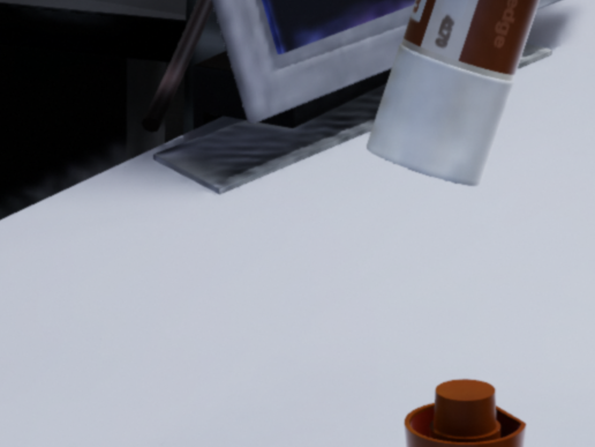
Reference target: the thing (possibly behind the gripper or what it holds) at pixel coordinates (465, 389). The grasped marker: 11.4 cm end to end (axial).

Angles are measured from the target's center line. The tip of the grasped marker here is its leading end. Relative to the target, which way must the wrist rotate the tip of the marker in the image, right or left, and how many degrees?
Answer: Right, 18 degrees
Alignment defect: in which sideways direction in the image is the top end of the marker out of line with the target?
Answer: Right
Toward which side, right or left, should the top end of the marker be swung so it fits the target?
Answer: left
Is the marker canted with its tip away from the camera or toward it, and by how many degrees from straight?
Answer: Tip toward the camera, 11°
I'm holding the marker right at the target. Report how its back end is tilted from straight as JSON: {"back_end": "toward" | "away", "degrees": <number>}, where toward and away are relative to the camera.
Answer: {"back_end": "away", "degrees": 11}
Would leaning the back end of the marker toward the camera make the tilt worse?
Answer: No
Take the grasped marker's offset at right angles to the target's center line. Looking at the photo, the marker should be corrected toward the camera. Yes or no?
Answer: No
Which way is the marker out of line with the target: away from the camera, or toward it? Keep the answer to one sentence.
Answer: It is out of line toward the camera.
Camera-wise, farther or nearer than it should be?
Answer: Nearer
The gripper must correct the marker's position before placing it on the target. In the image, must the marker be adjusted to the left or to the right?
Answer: To the right
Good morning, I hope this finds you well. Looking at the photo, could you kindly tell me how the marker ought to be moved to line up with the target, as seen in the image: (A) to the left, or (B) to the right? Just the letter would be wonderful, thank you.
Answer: B
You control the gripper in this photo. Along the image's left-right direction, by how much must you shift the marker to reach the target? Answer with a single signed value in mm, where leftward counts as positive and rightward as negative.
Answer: -6.5 mm
